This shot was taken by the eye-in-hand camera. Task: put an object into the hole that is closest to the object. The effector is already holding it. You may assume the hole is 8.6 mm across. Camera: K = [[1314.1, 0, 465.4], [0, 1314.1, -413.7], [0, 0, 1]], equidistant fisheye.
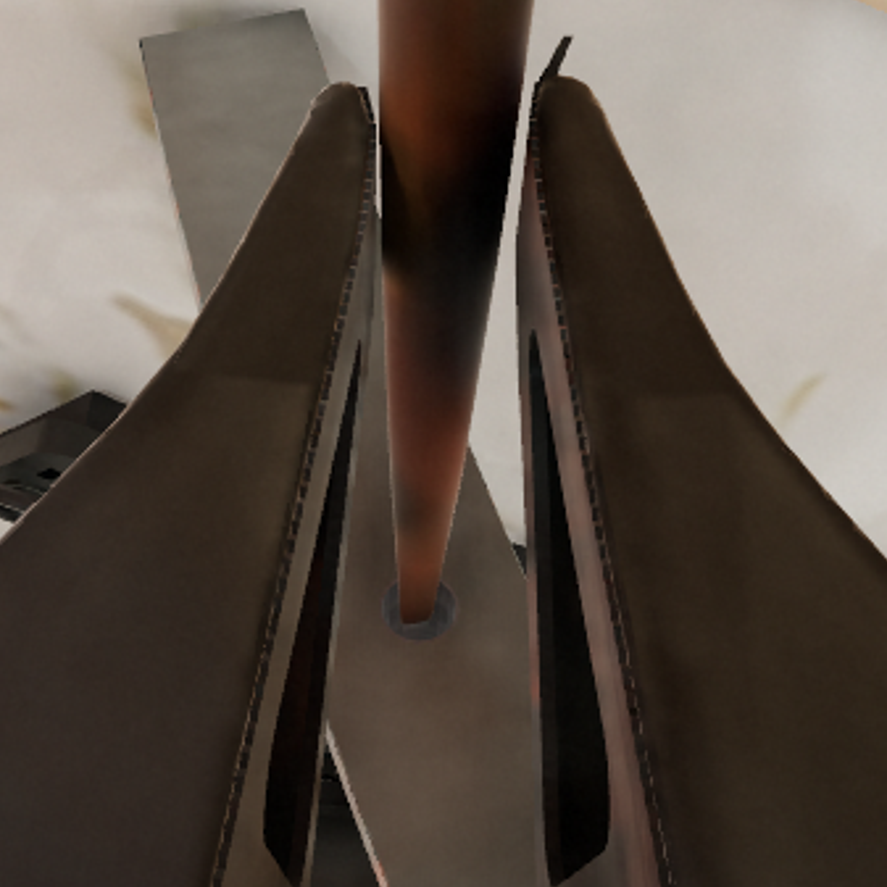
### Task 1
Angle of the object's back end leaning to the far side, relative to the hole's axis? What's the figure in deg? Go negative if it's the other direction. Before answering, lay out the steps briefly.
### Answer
Leading end at (416, 621)
50 mm back along its center line: (434, 377)
If it were straight, that would be at (424, 470)
The difference has a component of 98.4 px to the far side
At about 9.85 px/mm, that's 98.4 / 9.85 = 10.0 mm
Its back end leans asin(10.0 / 50) = 12° that way, so its leading end points to the near side
So: +12
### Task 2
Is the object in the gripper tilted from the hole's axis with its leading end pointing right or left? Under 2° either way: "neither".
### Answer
neither
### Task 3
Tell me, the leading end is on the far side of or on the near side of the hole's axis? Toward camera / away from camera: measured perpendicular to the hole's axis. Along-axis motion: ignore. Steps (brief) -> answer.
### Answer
Leading end at (416, 621), hole at (419, 608)
Gap along the axis ≈ 1.5 mm
Pushed straight in, it lands at (416, 624)
Its miss has a component of 16.3 px to the near side
Scale that way ≈ 7.52 px/mm
Offset = 16.3 / 7.52 = 2.2 mm
So: Near side
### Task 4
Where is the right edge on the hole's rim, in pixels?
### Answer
(456, 610)
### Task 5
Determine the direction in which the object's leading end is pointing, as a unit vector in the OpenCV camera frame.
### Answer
[-0.06, 0.95, 0.30]
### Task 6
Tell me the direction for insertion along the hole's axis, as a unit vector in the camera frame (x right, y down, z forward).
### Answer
[-0.04, 0.87, 0.49]
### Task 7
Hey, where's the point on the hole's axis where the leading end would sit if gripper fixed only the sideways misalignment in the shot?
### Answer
(419, 604)
